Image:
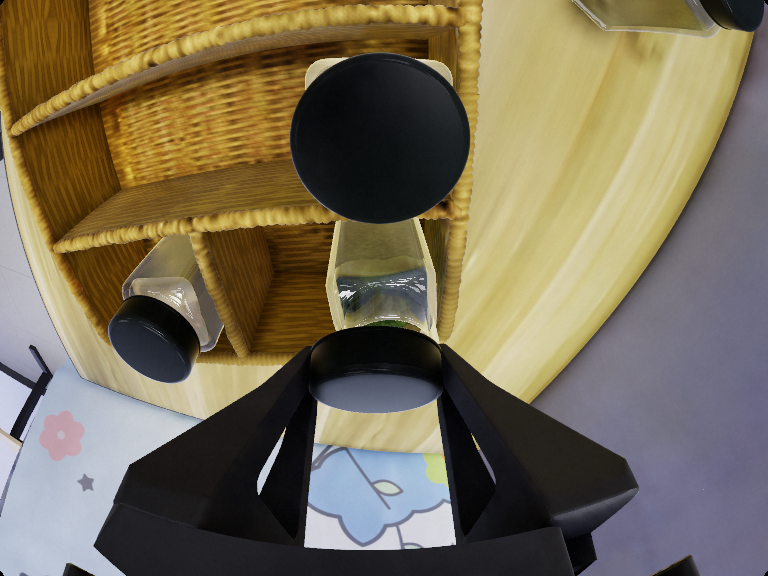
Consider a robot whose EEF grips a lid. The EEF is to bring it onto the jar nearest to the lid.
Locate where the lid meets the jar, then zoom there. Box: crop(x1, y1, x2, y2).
crop(220, 170, 480, 430)
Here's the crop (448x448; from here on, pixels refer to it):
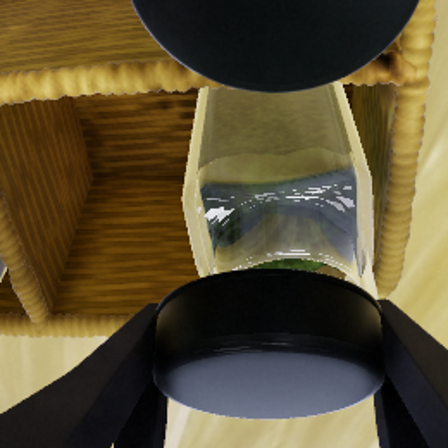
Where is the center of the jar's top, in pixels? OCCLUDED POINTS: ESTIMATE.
(288,317)
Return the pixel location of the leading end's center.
(268,324)
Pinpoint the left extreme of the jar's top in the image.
(197,321)
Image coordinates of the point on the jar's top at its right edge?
(378,312)
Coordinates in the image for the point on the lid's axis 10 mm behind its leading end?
(269,373)
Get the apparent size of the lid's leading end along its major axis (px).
227
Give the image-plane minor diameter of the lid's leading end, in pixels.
98
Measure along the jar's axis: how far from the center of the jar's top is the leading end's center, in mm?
5.9 mm
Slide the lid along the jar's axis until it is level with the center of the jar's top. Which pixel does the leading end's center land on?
(268,302)
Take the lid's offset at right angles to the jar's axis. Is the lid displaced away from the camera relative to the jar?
No
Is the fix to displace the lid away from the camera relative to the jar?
Yes
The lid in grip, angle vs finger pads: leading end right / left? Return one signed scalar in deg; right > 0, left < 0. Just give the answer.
0.3
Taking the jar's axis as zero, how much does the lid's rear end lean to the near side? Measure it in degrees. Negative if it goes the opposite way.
-14.6
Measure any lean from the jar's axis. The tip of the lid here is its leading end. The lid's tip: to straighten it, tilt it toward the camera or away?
Away, by 14.6°.
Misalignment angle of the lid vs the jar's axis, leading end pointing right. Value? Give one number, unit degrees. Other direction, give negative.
1.5
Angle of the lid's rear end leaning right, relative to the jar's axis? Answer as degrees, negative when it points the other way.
-1.5
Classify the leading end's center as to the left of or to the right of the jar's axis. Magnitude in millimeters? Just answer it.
3.9 mm left
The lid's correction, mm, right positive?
3.9 mm
